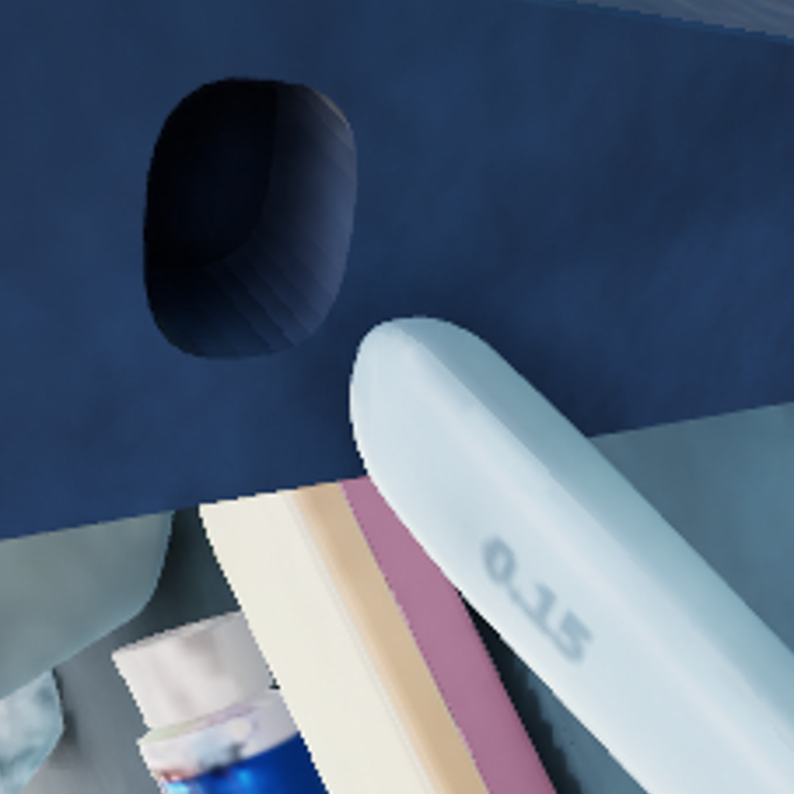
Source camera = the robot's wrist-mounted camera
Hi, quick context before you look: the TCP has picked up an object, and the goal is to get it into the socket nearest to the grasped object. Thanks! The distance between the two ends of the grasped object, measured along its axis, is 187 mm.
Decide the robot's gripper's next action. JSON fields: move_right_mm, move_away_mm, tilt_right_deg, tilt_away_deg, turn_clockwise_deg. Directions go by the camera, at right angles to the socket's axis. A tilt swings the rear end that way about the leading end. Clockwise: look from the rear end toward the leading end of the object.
{"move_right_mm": -0.6, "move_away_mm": -9.0, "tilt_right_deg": -1, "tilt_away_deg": -13, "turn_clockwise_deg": 0}
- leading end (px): (368, 347)
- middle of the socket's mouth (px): (254, 229)
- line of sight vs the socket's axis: 37°
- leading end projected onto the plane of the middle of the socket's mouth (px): (338, 313)
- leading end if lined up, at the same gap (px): (286, 266)
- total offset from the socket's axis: 0.0090 m
